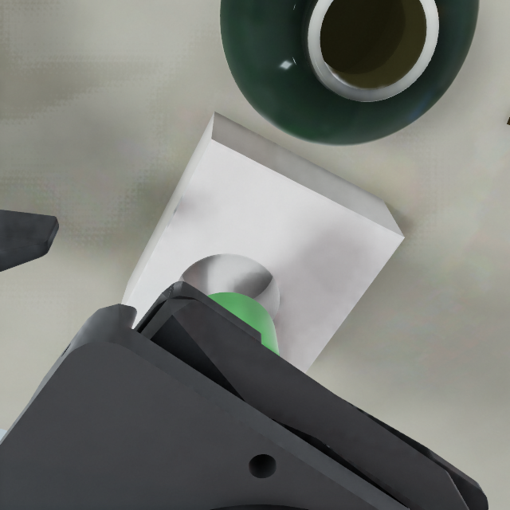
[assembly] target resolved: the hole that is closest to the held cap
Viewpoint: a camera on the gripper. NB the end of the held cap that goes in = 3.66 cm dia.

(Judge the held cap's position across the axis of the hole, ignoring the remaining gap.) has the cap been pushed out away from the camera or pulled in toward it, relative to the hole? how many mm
pushed out away from the camera, 9.6 mm
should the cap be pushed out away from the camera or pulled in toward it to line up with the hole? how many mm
pulled in toward the camera, 9.6 mm
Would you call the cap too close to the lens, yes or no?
No
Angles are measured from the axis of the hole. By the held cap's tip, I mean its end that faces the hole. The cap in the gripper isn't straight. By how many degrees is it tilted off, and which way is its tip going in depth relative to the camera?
10°, tip away from the camera
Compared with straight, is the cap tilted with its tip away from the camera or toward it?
It's tilted with its tip away from the camera.
